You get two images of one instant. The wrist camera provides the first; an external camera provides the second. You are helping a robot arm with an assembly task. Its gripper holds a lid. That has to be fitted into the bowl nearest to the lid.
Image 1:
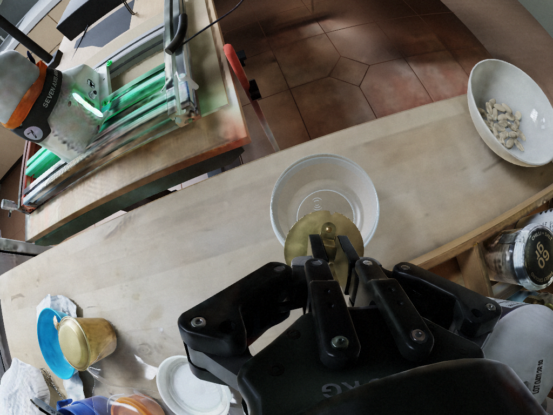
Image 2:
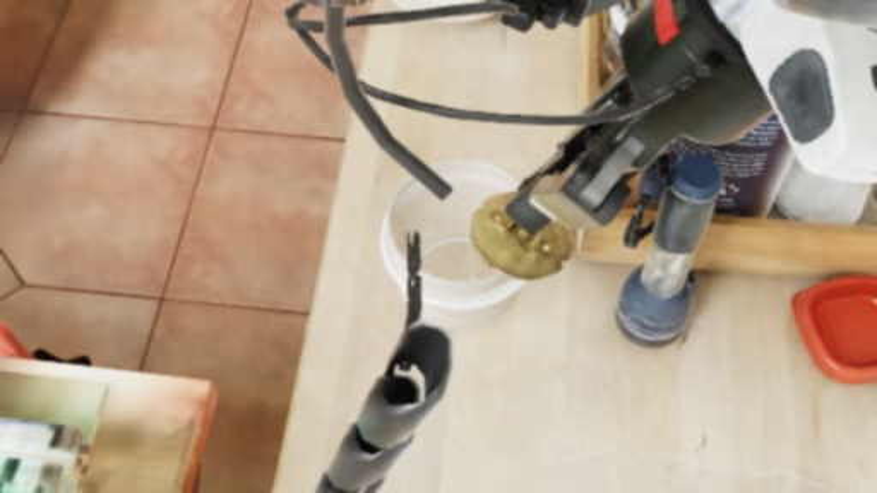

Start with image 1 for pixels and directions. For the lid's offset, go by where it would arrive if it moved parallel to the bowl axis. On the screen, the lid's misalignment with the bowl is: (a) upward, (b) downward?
(b) downward
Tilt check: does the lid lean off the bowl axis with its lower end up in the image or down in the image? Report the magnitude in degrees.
9 deg up
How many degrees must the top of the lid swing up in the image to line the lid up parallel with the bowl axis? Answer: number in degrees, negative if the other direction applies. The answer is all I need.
9
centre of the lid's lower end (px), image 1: (324, 250)
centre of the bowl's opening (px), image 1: (324, 203)
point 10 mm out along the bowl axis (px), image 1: (323, 200)
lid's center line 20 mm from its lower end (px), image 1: (326, 253)
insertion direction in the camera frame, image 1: [0.20, 0.21, 0.96]
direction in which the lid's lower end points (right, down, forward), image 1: [0.11, 0.06, 0.99]
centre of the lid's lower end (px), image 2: (521, 235)
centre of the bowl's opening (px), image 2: (461, 219)
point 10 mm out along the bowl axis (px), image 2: (462, 209)
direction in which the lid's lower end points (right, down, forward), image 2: [-0.16, 0.55, 0.82]
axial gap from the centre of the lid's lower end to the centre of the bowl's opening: 6 mm
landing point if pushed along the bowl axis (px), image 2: (521, 241)
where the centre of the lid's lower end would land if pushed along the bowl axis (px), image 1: (324, 250)
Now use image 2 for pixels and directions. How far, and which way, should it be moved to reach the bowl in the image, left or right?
35 mm left
